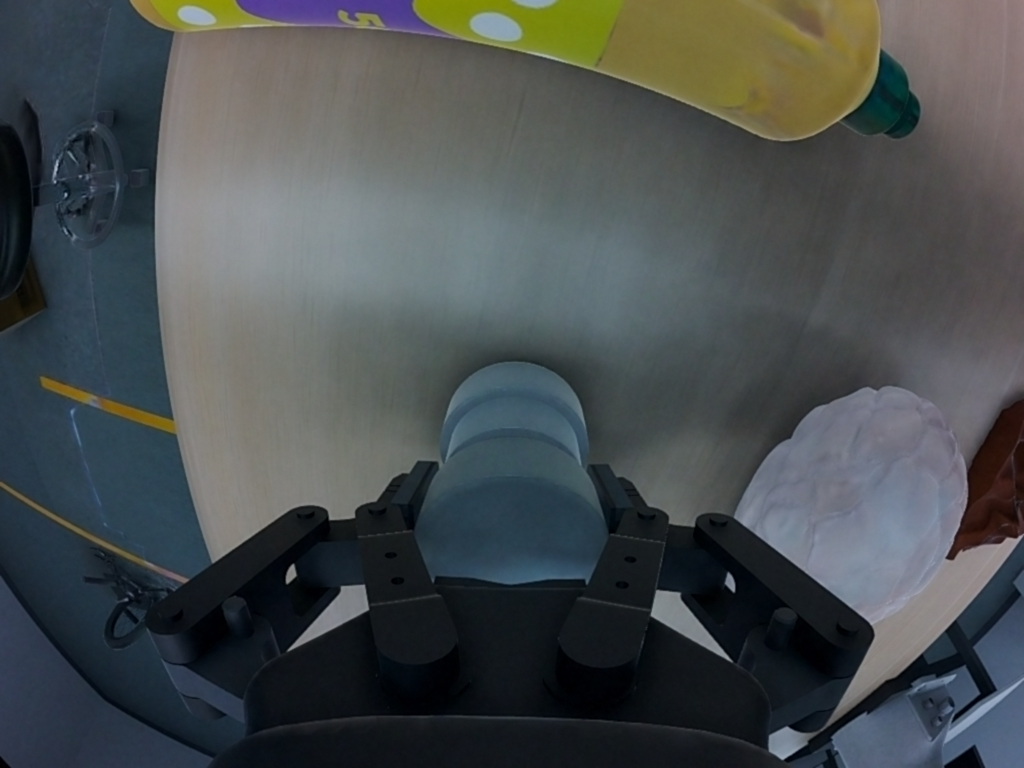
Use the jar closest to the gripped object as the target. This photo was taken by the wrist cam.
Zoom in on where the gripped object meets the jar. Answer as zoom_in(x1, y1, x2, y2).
zoom_in(420, 370, 700, 650)
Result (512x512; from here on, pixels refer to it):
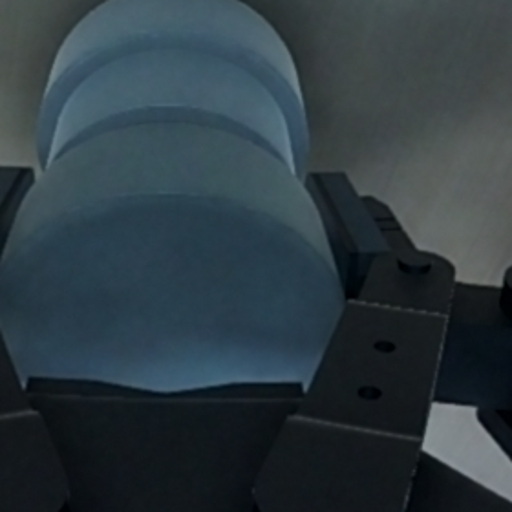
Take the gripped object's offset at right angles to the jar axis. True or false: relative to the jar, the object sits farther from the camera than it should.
True
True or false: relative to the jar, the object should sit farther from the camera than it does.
False
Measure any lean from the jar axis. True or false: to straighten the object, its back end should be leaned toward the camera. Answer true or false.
false
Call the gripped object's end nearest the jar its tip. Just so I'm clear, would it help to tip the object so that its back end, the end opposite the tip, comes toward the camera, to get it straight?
No
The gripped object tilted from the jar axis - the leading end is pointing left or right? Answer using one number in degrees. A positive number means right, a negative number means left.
-1
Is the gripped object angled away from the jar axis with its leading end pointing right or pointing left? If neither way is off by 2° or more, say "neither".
neither
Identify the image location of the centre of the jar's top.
(169,214)
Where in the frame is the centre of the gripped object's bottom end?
(167,267)
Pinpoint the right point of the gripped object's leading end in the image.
(325,270)
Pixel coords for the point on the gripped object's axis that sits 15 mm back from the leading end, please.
(166,321)
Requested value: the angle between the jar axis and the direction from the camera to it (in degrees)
39°
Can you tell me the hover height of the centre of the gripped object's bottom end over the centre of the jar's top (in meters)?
0.0068 m
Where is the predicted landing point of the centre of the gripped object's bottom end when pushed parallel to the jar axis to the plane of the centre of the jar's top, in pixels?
(169,241)
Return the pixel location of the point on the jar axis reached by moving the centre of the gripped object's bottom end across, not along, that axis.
(168,240)
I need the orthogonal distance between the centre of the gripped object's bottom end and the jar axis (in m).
0.0060 m
